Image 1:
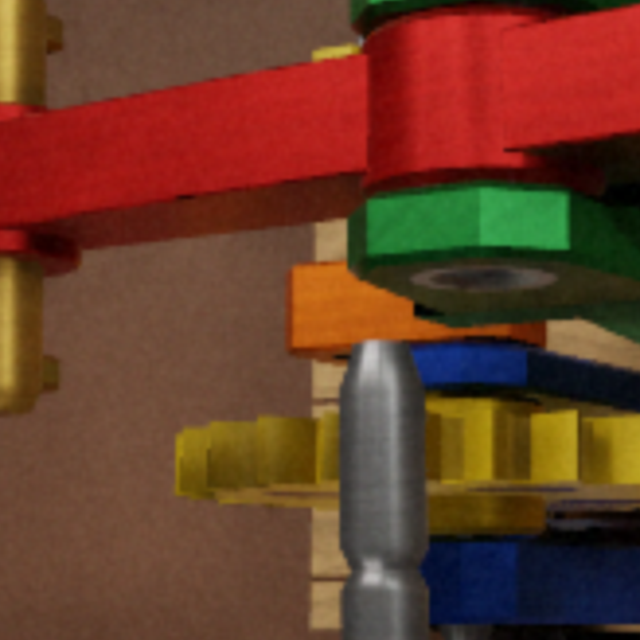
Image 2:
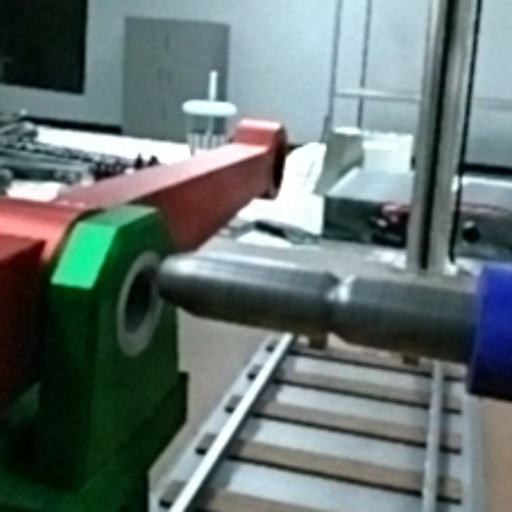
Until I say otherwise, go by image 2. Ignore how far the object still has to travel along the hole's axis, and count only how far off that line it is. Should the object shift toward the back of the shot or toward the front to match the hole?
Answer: Toward the back

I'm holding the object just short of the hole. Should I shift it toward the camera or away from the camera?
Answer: I should shift it away from the camera.

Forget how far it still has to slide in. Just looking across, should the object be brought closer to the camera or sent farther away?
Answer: farther away

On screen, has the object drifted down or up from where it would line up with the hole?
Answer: Up
